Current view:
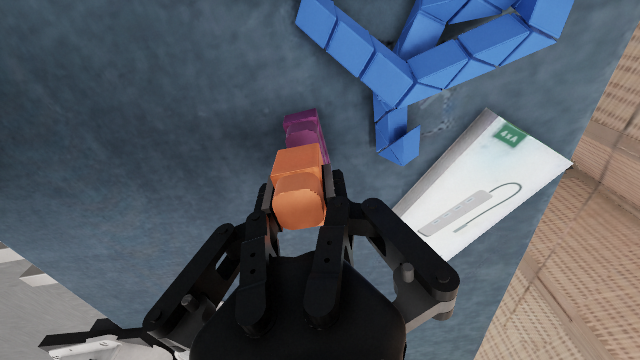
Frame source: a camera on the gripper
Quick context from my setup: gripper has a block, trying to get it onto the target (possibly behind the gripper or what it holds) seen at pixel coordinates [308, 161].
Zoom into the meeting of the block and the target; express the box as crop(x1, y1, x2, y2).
crop(210, 90, 410, 290)
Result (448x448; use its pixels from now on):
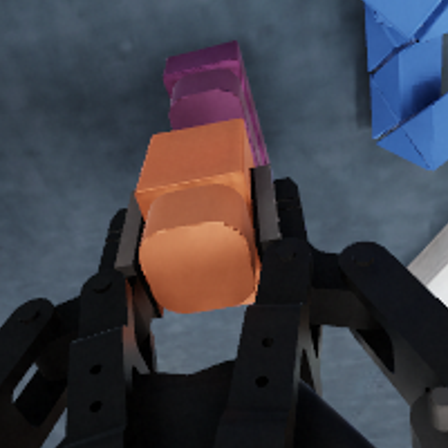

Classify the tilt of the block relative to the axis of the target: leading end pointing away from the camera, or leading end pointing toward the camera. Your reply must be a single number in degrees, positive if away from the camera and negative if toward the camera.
5

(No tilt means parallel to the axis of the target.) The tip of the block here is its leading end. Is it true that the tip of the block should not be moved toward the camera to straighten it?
No

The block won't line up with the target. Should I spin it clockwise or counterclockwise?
Spin it 2° counterclockwise.

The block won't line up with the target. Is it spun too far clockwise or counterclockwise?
It's spun 2° too far clockwise.
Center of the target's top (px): [220, 160]
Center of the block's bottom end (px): [219, 206]
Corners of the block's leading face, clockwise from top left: [150, 135], [242, 116], [278, 267], [199, 281]
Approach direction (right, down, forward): [-0.03, -0.60, 0.80]
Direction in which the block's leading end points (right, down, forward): [-0.01, -0.53, 0.85]
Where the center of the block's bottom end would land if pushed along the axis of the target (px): [220, 159]
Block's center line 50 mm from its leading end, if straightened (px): [217, 311]
